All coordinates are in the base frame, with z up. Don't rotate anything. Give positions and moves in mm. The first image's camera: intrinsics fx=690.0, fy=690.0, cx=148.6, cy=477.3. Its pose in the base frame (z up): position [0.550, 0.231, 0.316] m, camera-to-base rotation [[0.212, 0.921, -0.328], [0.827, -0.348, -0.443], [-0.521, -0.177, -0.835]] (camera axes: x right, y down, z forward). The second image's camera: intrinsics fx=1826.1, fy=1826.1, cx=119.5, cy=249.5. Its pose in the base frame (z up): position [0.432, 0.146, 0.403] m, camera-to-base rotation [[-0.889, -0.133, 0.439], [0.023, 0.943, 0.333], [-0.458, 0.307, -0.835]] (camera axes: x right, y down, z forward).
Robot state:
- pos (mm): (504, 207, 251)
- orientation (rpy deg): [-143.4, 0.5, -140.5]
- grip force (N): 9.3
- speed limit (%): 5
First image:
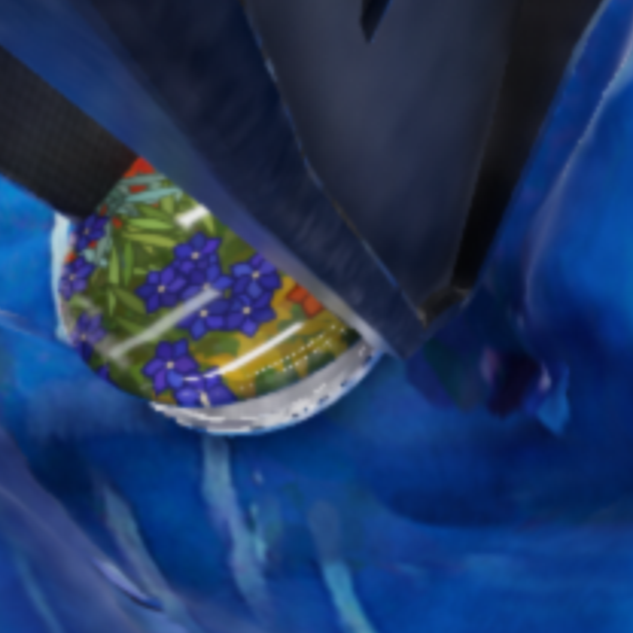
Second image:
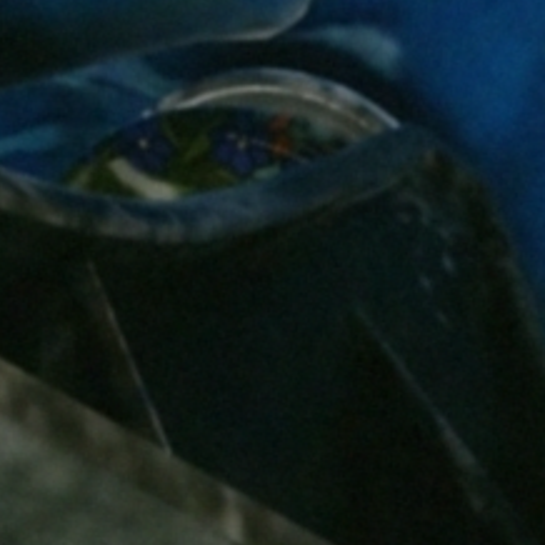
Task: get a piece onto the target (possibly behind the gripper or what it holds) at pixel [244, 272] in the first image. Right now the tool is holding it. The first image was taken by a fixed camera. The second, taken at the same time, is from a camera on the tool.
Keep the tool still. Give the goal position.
(504, 207, 251)
